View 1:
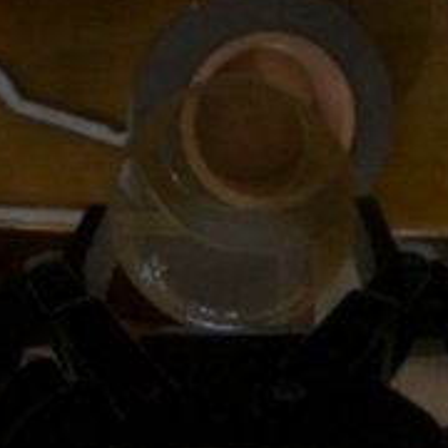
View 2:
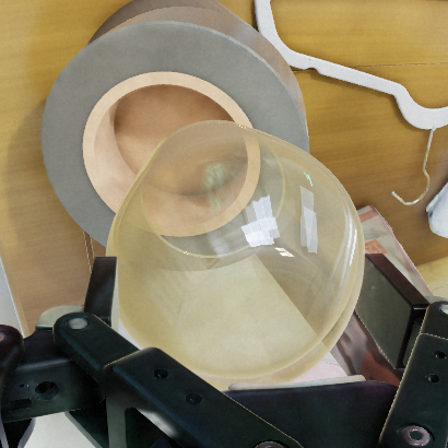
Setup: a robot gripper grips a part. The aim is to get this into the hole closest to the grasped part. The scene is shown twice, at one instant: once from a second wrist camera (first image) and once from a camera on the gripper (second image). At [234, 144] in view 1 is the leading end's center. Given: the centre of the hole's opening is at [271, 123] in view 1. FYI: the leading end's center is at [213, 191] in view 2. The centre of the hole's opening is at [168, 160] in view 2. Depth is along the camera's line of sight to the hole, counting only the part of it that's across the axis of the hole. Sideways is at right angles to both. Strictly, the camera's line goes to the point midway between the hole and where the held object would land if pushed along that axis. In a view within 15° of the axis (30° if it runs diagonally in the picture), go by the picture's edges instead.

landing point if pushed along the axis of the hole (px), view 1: [220, 133]
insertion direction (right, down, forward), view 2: [0.21, -0.52, 0.83]
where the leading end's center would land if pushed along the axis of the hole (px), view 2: [221, 160]
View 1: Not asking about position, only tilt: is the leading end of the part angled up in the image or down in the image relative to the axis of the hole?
up
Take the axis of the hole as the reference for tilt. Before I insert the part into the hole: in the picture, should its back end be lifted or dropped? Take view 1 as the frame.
Lifted
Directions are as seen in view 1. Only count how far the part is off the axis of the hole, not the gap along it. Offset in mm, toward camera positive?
21.6 mm
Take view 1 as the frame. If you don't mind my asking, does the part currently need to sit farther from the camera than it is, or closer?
farther
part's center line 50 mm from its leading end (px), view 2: [229, 238]
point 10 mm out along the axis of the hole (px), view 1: [276, 125]
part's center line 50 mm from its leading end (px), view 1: [232, 187]
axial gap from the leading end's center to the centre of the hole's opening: 3.47 cm
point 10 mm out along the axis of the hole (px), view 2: [164, 168]
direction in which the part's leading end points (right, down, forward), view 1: [-0.01, -0.30, 0.95]
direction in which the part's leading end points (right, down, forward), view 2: [-0.03, -0.40, 0.92]
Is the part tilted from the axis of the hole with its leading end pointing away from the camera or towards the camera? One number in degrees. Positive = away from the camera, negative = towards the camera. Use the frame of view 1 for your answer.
7
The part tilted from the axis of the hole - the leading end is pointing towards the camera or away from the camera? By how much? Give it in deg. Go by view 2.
away, 12°
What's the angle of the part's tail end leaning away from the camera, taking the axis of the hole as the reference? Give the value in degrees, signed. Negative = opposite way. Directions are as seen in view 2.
-12
